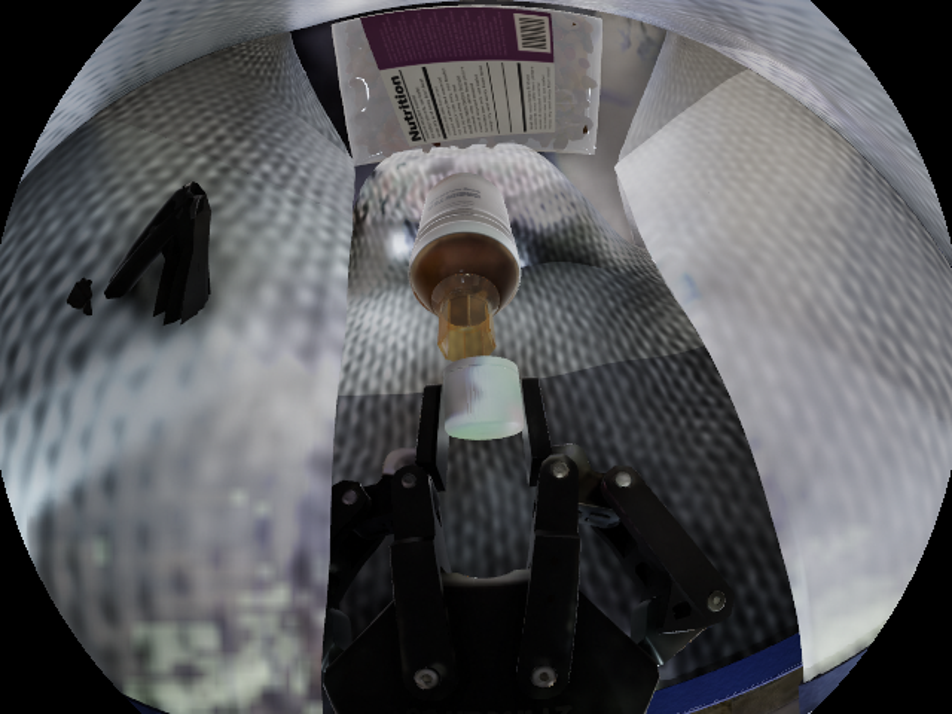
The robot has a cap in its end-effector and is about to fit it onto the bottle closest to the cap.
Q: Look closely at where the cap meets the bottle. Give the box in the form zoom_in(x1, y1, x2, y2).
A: zoom_in(390, 300, 560, 470)
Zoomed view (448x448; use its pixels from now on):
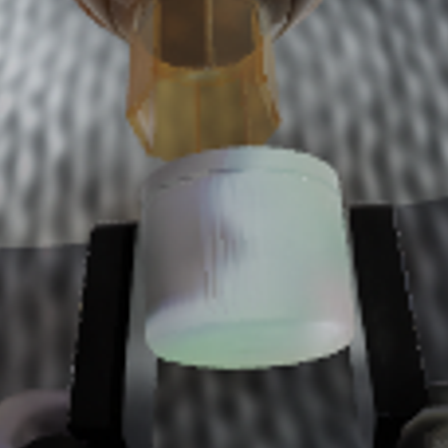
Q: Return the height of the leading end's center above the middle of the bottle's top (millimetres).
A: 16.9 mm
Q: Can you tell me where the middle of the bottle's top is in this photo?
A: (203, 120)
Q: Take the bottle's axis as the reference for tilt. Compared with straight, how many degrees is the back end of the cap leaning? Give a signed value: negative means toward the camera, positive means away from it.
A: +18°
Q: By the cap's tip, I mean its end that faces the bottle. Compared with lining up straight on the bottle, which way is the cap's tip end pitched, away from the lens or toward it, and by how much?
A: Toward the lens, 18°
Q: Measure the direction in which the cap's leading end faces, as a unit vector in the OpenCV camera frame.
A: [-0.03, -0.90, 0.43]
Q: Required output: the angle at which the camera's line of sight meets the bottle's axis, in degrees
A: 45°
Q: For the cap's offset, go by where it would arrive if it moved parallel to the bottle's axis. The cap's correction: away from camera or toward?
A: Away from the camera.
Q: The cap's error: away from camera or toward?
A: Toward the camera.
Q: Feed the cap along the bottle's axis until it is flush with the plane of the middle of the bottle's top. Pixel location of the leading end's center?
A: (235, 111)
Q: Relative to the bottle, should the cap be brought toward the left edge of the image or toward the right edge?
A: It should be brought toward the left edge.
